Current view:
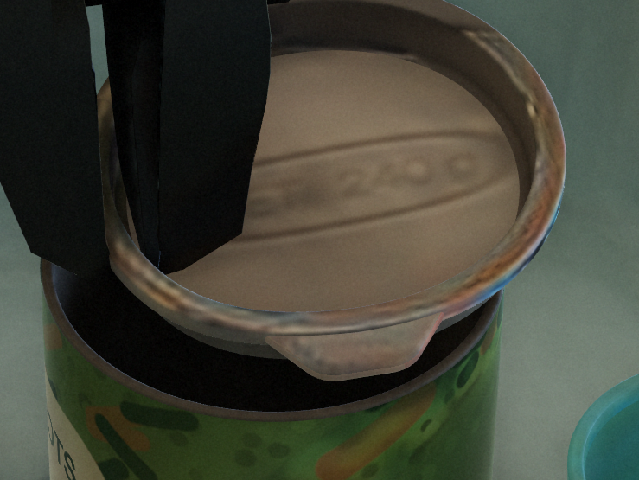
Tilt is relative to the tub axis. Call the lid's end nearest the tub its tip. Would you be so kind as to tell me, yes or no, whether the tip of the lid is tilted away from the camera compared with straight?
Yes

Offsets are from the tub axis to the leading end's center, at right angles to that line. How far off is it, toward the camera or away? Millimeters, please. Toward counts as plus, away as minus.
-3 mm

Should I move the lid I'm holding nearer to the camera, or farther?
I should move it nearer.

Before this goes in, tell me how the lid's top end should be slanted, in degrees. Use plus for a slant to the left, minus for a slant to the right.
-2.7°

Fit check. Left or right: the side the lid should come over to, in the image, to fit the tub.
Left

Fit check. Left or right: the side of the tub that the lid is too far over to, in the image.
Right

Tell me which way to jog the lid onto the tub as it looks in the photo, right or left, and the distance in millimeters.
Left, 6 millimeters
